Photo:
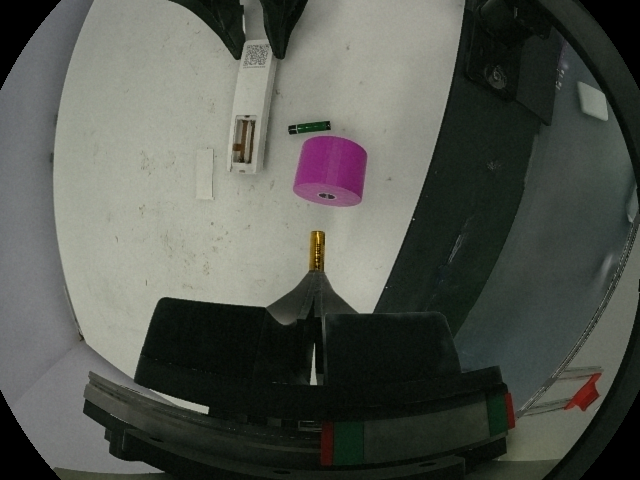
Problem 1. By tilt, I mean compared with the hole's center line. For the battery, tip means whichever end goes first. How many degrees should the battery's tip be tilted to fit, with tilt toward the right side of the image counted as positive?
8°
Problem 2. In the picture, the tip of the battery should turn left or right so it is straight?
right
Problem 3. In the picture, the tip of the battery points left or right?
left
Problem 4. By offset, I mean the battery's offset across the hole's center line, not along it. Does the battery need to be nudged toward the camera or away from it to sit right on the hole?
Away from it
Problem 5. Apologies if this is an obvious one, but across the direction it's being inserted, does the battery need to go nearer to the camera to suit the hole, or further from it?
further
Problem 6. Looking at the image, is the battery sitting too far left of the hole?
Yes
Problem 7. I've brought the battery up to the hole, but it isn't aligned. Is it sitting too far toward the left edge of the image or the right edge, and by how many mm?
The left edge, 1.9 mm
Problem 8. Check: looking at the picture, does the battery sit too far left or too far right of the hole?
Too far left
